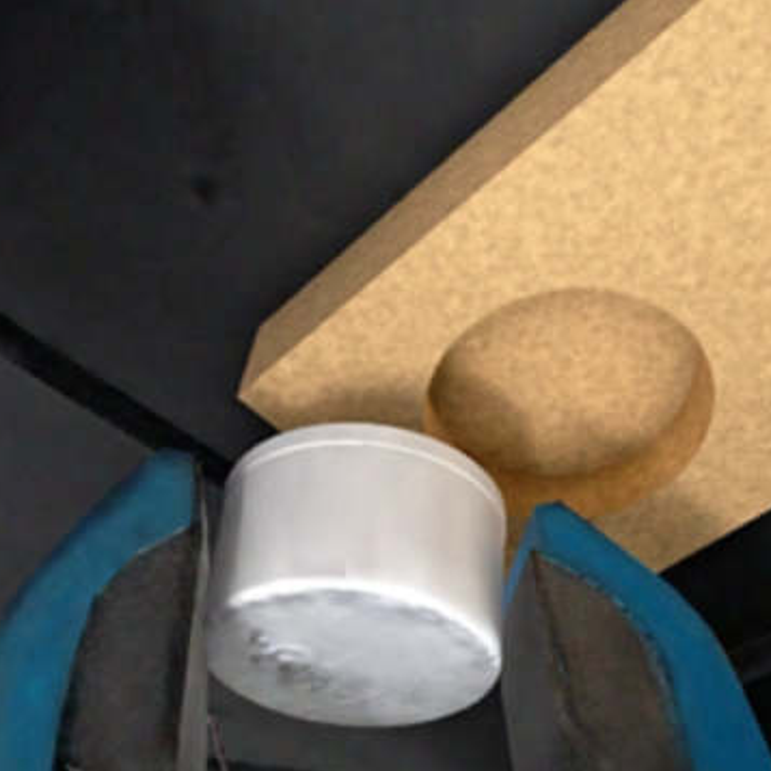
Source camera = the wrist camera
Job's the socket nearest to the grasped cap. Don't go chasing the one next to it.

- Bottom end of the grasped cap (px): [364, 514]
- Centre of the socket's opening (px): [567, 414]
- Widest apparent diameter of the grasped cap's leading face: 281 px
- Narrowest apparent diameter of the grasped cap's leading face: 165 px
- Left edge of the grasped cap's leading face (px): [227, 513]
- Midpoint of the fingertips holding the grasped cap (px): [366, 513]
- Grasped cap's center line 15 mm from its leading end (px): [353, 606]
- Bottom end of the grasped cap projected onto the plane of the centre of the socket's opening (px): [370, 453]
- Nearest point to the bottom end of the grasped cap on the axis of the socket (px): [579, 474]
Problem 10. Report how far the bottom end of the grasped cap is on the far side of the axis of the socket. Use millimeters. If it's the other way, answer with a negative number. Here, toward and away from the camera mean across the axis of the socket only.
6.1
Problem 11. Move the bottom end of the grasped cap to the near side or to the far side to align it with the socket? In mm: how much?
Near side, 6.1 mm
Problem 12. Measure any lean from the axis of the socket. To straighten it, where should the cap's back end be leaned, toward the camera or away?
It should be leaned toward the camera.
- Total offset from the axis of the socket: 31.2 mm
